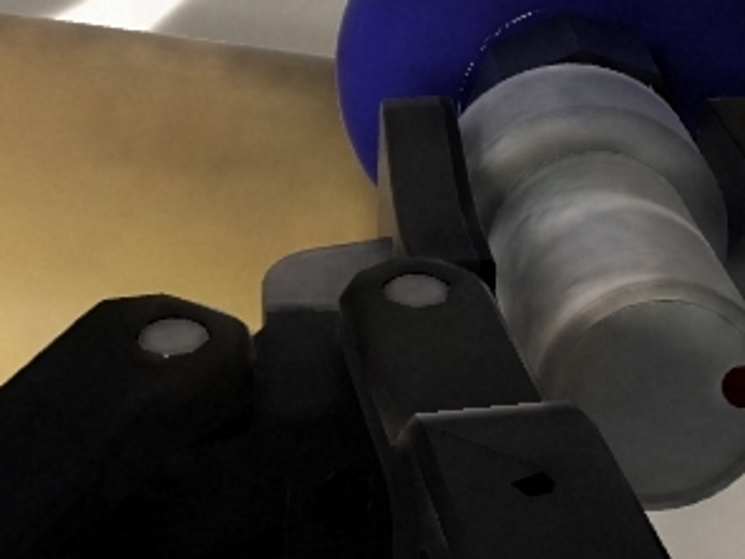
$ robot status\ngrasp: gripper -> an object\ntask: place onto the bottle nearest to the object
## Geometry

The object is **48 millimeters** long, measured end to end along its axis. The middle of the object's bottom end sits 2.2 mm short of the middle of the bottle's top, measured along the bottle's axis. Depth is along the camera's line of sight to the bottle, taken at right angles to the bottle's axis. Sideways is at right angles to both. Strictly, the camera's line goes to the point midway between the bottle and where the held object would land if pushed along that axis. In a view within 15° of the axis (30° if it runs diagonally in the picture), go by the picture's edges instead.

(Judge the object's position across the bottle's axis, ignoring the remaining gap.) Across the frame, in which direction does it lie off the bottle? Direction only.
left

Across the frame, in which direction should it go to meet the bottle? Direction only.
right

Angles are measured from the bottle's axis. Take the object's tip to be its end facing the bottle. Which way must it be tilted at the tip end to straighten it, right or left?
right

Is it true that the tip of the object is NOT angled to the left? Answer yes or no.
no

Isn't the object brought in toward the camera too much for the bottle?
No

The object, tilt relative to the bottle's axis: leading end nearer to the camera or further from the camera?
Further

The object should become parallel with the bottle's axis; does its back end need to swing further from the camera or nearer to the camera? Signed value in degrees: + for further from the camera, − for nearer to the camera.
+6

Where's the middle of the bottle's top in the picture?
(583, 152)

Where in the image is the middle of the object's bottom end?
(564, 193)

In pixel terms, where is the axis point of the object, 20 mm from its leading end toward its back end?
(605, 264)

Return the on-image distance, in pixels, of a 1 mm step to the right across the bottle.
9.7

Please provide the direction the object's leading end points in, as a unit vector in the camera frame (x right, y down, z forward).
[-0.03, -0.21, 0.98]

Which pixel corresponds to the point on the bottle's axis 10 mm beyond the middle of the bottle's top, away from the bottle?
(600, 194)

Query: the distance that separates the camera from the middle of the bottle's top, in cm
17.7 cm

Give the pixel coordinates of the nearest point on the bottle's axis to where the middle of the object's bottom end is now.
(587, 161)

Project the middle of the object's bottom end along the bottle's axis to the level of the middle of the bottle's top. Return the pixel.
(561, 184)

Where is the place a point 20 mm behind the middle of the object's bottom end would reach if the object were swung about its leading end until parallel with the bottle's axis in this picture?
(597, 289)

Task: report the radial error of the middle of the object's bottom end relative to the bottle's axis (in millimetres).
4
